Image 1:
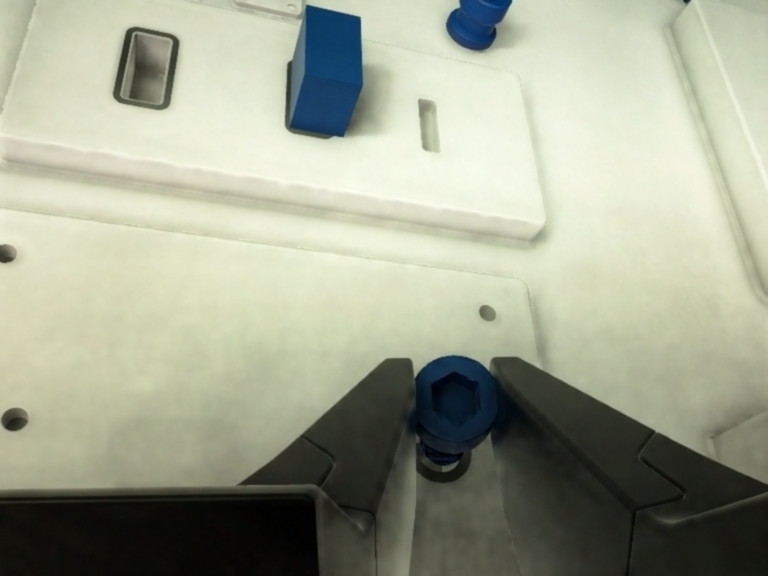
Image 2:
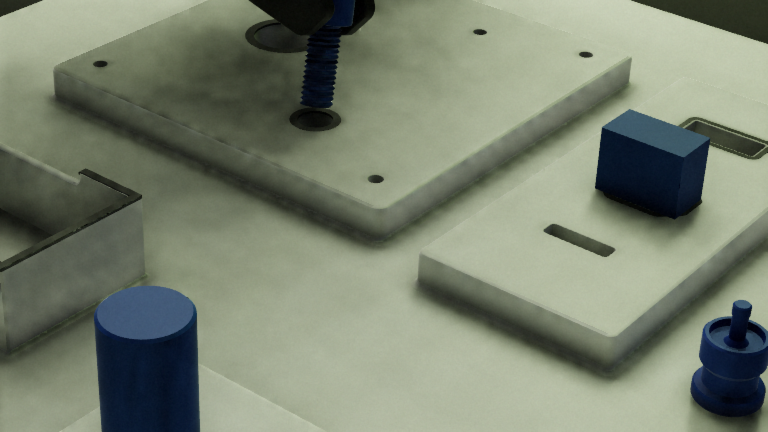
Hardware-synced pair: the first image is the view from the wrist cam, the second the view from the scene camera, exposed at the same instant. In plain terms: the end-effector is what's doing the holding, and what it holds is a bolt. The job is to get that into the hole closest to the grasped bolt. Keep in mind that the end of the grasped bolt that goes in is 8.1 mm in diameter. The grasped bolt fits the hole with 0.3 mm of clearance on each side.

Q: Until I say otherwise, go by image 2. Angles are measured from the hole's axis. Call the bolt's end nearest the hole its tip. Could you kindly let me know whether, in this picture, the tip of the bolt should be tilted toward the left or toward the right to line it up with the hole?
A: The tip should be tilted toward the right.
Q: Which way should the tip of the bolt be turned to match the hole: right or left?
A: Right
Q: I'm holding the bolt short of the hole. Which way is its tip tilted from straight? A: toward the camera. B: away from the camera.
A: A
